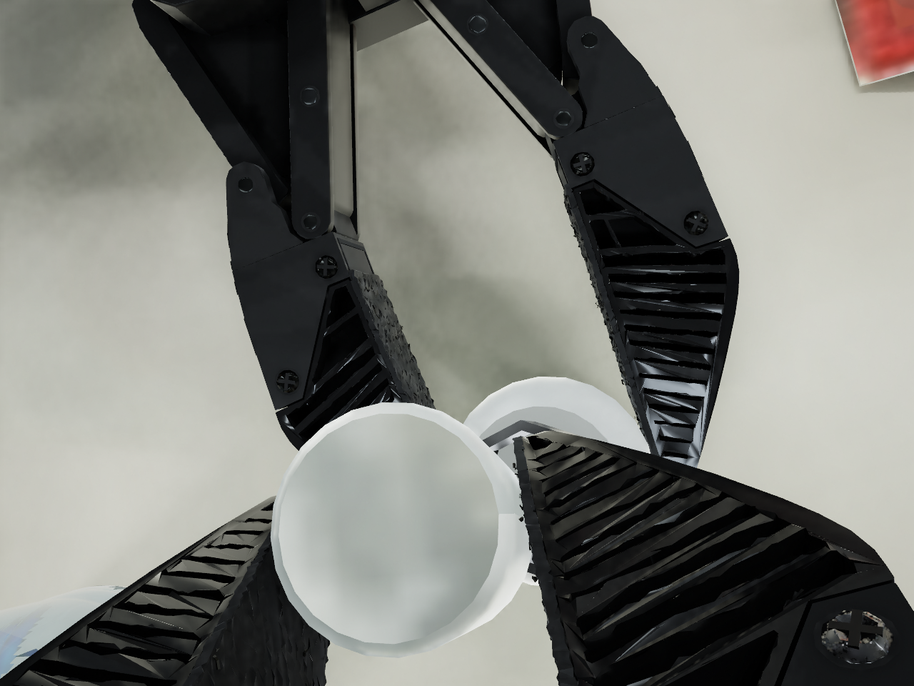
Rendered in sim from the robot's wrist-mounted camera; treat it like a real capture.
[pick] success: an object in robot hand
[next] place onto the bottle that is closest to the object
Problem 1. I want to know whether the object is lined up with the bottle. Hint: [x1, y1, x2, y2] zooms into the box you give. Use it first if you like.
[140, 166, 660, 686]
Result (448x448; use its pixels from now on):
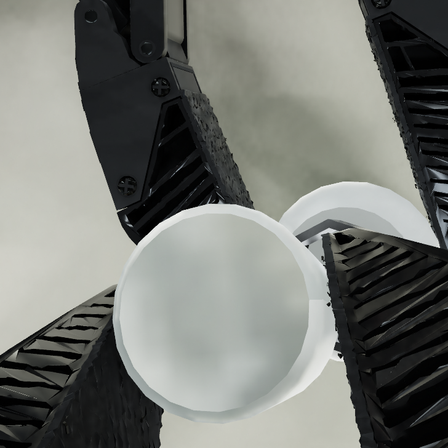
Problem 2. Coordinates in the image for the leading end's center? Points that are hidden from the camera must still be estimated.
(253, 316)
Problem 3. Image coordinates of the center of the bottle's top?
(333, 284)
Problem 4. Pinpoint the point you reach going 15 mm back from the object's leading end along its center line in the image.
(232, 312)
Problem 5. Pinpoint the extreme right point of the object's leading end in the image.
(339, 318)
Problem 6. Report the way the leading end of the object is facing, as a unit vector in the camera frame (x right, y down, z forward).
[0.16, 0.24, 0.96]
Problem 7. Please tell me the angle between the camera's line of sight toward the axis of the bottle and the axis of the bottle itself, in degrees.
7°
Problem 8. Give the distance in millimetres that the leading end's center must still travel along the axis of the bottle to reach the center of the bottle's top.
Can't tell exactly from nearly end-on: about 4 to 18 mm. A look from the side would settle it.
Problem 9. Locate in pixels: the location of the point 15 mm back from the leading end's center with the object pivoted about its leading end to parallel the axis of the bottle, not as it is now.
(231, 328)
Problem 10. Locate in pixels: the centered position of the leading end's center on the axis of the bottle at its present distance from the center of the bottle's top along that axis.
(328, 288)
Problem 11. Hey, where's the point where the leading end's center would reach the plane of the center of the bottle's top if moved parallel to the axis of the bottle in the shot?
(263, 310)
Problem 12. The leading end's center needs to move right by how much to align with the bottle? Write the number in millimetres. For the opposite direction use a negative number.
12
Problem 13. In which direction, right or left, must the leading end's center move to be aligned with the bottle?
Right
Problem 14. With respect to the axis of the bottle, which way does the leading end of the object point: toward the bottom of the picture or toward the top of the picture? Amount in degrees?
Down, 8°
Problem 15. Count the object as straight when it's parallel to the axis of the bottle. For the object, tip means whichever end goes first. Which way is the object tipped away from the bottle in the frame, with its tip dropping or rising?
dropping
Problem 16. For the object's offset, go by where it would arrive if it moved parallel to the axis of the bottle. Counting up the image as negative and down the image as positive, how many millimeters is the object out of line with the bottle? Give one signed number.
+4 mm
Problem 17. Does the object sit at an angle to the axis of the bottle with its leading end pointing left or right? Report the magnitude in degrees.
Left, 1°
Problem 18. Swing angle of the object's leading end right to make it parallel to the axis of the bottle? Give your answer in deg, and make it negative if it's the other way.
1
